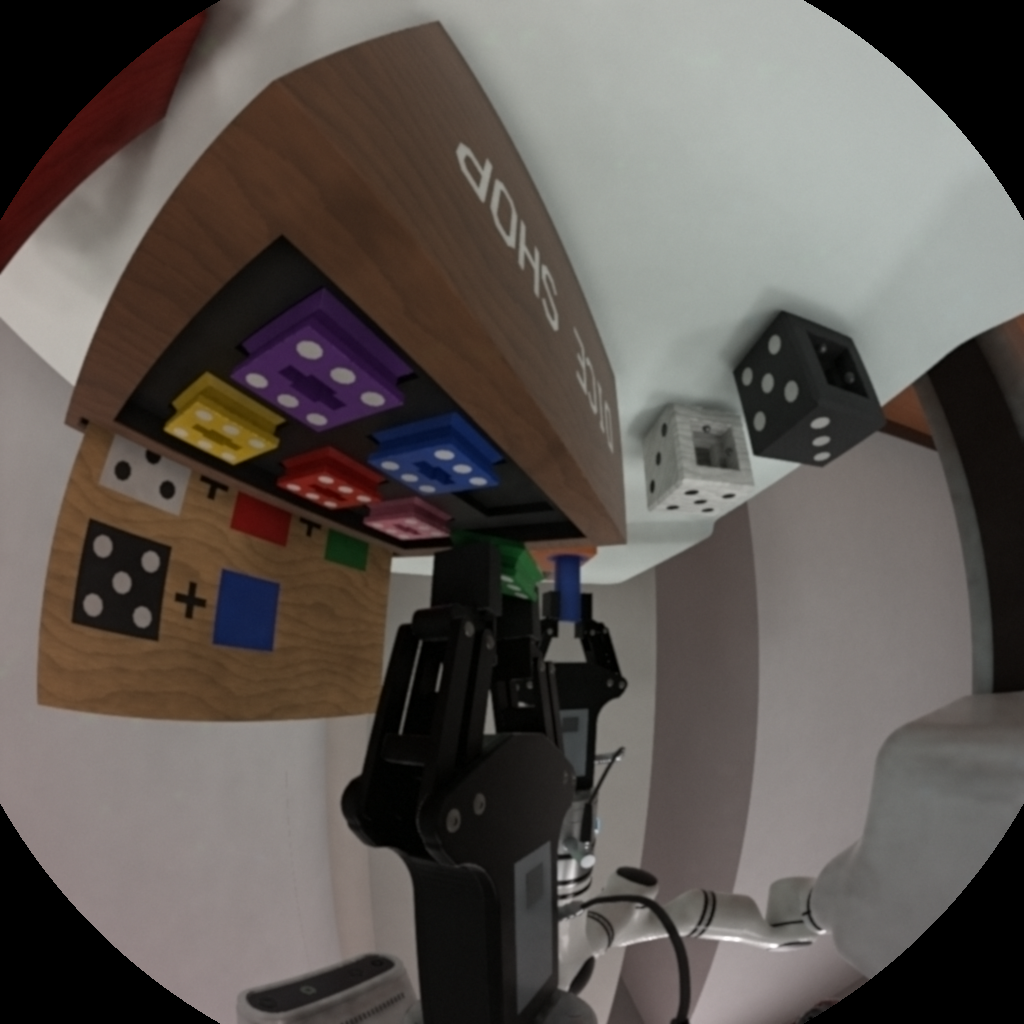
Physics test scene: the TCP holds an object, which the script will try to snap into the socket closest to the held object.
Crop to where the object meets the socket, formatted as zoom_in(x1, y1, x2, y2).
zoom_in(420, 440, 600, 620)
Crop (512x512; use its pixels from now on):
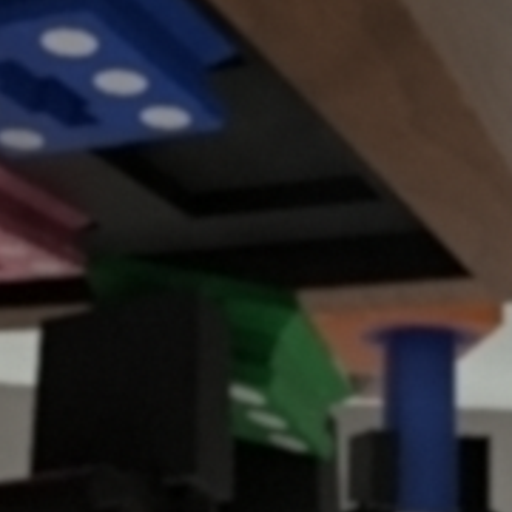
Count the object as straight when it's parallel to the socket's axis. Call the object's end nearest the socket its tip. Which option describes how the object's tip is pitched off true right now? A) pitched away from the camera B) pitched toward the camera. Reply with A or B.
A
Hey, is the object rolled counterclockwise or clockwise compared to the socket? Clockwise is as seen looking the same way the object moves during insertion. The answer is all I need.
Clockwise
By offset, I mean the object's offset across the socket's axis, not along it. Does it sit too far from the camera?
No.
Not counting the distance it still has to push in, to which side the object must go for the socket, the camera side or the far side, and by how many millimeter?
To the far side, 4.3 mm.
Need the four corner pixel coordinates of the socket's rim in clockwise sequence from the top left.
(82, 148), (305, 118), (387, 200), (191, 219)
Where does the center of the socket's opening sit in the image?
(241, 175)
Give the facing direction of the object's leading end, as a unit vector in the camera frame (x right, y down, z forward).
[0.32, -0.87, 0.38]
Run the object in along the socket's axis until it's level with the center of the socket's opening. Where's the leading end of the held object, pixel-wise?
(239, 162)
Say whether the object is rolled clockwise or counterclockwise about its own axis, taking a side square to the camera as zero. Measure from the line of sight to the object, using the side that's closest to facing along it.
Counterclockwise
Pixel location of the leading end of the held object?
(232, 314)
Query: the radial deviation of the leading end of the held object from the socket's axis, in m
0.0043
